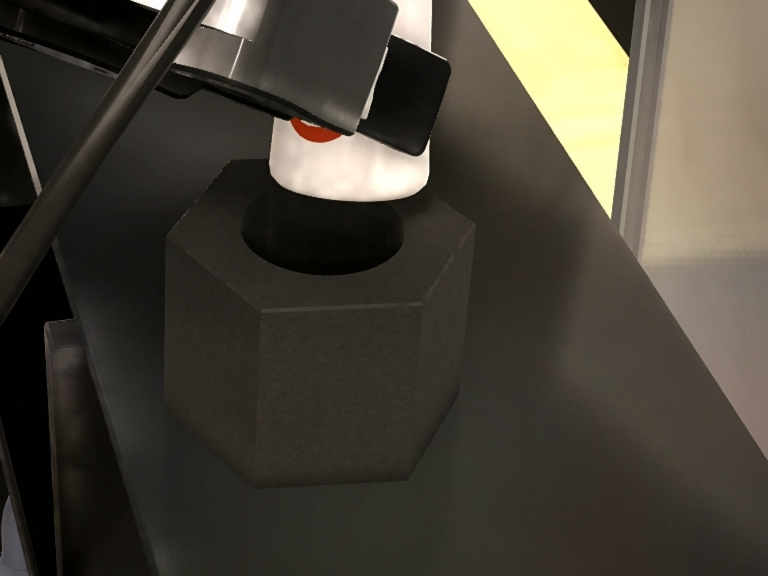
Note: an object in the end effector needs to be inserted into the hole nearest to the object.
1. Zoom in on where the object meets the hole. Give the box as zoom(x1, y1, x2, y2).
zoom(150, 0, 520, 370)
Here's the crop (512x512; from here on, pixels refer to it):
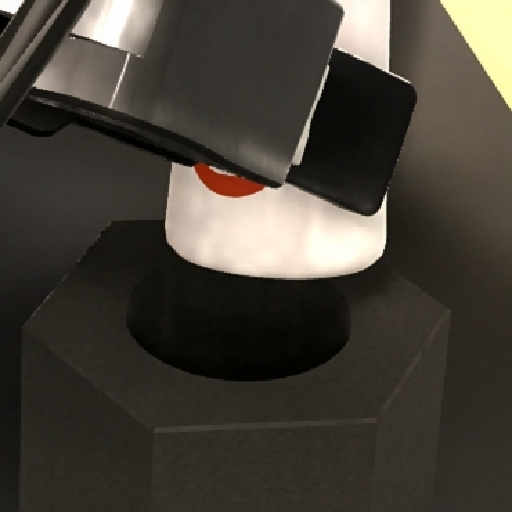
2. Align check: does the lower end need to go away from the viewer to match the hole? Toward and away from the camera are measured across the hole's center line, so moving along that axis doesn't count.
No
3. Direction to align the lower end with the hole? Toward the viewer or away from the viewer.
Toward
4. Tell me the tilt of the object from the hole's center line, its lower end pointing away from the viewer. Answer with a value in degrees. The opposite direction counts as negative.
-18
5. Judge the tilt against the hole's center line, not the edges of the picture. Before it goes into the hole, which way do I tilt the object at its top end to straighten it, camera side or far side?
Camera side
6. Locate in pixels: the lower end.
[274, 256]
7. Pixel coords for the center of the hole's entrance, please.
[239, 315]
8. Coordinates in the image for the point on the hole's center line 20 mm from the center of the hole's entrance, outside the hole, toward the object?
[245, 207]
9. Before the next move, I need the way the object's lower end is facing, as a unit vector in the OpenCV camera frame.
[-0.06, 0.96, 0.29]
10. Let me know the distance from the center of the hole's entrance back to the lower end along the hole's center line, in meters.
0.0097 m
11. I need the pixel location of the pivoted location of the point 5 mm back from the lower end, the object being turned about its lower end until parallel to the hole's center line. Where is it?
[275, 229]
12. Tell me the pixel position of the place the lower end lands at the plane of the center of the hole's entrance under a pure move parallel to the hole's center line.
[270, 307]
